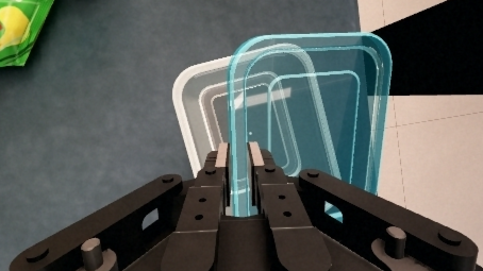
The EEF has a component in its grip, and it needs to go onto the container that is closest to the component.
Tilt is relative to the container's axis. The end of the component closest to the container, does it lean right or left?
It leans left.

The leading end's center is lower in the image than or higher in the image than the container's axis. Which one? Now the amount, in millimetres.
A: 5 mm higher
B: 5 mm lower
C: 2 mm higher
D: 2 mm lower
A

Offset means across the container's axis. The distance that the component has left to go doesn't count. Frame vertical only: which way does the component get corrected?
Toward the bottom

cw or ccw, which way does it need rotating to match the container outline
ccw

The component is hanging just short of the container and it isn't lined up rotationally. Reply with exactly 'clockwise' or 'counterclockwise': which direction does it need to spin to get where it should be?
counterclockwise

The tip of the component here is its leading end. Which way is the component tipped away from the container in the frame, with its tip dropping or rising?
rising

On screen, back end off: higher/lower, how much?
Lower, 11.2°

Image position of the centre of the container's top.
[260, 142]

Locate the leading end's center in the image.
[309, 139]

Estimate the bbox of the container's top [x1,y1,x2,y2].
[172, 44, 341, 239]

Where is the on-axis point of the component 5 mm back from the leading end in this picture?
[312, 142]

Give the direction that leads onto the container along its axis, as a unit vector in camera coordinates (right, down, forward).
[-0.09, -0.04, 1.00]

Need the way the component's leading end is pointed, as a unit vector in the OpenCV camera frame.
[-0.27, -0.23, 0.93]

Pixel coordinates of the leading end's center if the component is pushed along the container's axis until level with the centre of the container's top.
[298, 134]
